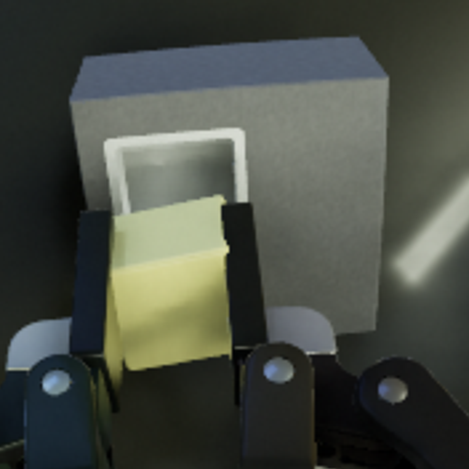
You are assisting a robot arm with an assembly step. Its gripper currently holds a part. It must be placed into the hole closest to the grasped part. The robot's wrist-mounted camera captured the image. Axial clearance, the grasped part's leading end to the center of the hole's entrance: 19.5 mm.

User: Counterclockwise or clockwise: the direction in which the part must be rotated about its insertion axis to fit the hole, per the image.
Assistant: clockwise
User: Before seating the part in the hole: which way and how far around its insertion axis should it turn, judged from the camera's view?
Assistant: clockwise 8°
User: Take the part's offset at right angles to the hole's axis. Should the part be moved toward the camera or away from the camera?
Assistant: toward the camera
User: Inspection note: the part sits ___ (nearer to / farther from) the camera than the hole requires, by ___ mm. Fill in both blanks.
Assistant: Farther from, 5 mm
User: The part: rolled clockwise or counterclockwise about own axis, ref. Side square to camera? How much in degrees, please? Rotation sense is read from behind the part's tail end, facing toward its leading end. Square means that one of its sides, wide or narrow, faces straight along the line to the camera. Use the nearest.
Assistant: counterclockwise, 14°
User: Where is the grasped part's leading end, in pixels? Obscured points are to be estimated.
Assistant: [175, 254]
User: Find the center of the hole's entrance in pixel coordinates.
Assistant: [179, 193]
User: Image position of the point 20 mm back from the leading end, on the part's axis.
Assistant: [175, 309]
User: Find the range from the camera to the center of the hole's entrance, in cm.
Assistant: 18.8 cm
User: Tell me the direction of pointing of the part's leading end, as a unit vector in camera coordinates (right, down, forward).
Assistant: [-0.04, -0.54, 0.84]
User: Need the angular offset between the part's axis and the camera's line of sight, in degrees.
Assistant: 35°
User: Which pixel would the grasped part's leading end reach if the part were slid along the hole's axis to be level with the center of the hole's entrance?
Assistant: [175, 212]
